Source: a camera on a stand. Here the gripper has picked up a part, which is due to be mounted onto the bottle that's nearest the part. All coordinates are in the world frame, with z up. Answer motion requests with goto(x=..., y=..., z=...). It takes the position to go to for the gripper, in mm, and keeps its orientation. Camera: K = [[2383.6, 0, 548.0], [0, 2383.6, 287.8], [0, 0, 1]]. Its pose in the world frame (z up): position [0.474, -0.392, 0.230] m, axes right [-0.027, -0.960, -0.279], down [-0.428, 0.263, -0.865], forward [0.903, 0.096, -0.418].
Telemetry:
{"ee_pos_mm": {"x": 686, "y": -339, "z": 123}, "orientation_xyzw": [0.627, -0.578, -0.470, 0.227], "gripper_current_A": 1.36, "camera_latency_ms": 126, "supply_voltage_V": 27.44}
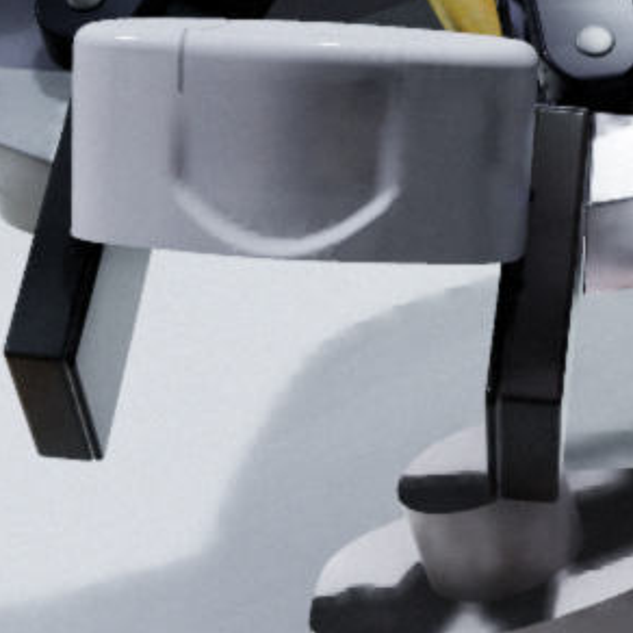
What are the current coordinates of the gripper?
{"x": 686, "y": -339, "z": 123}
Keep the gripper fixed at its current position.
goto(x=686, y=-339, z=123)
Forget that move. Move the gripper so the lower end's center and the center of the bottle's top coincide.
goto(x=690, y=-348, z=90)
